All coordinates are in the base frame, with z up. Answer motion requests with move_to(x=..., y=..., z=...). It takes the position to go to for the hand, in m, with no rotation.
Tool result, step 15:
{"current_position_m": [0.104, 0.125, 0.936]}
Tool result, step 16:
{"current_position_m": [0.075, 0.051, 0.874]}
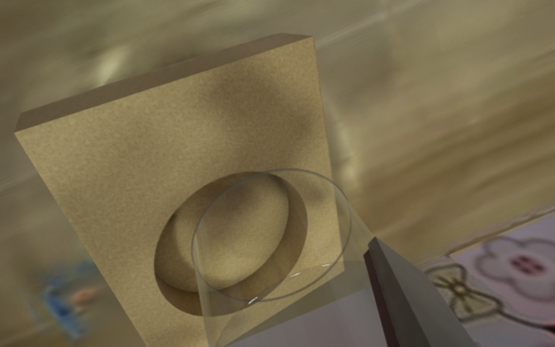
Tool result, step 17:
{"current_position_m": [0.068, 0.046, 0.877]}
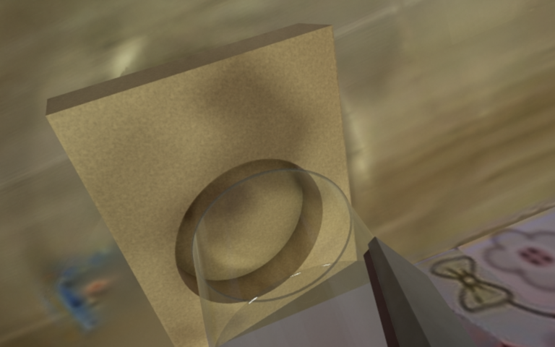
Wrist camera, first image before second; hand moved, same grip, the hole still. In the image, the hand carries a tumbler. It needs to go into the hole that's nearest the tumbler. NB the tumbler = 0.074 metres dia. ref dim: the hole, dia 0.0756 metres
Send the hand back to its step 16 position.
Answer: move_to(x=0.075, y=0.051, z=0.874)

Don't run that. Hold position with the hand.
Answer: move_to(x=0.068, y=0.046, z=0.877)
